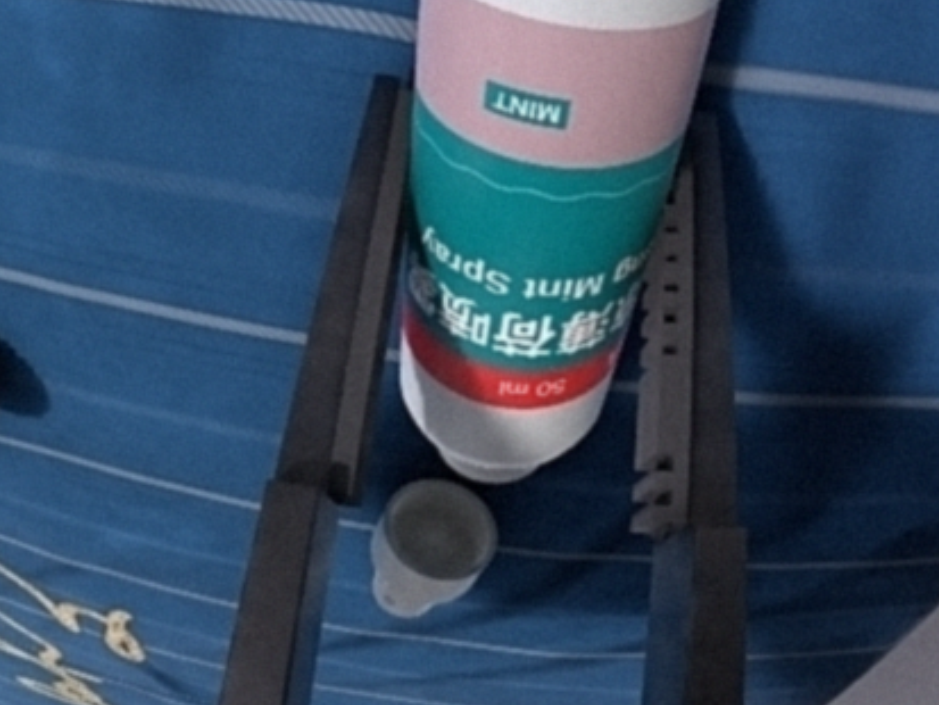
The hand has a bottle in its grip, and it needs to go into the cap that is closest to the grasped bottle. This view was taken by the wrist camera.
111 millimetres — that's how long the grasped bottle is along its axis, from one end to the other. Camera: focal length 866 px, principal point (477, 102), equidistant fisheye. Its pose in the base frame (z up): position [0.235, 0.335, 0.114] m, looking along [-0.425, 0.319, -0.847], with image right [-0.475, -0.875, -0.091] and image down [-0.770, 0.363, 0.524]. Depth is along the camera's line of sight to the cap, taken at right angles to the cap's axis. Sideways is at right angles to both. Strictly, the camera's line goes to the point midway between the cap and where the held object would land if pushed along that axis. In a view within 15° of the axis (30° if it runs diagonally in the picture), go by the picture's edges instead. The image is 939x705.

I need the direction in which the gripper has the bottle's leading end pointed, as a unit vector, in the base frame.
[-0.83, 0.56, -0.03]

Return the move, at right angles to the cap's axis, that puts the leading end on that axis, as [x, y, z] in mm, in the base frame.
[-0.1, -0.1, 1.6]

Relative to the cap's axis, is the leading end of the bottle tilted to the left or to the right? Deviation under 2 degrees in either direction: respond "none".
right

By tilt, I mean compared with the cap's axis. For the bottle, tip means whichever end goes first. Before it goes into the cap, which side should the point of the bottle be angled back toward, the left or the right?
It should be angled back toward the left.

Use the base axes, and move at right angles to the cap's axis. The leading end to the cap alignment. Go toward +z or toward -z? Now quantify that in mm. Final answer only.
+z, 1.6 mm

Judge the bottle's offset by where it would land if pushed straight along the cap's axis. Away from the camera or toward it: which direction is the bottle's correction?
Toward the camera.

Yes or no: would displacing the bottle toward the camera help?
Yes
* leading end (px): (492, 435)
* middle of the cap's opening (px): (440, 528)
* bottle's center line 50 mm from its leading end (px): (529, 232)
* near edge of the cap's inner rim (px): (417, 567)
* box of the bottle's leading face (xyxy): [435, 390, 548, 482]
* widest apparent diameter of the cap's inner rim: 104 px
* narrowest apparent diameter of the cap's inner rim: 85 px
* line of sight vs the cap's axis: 31.1 degrees
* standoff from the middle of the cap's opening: 35.2 mm
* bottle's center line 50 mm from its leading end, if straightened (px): (598, 242)
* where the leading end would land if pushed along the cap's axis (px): (441, 522)
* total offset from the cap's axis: 1.6 mm
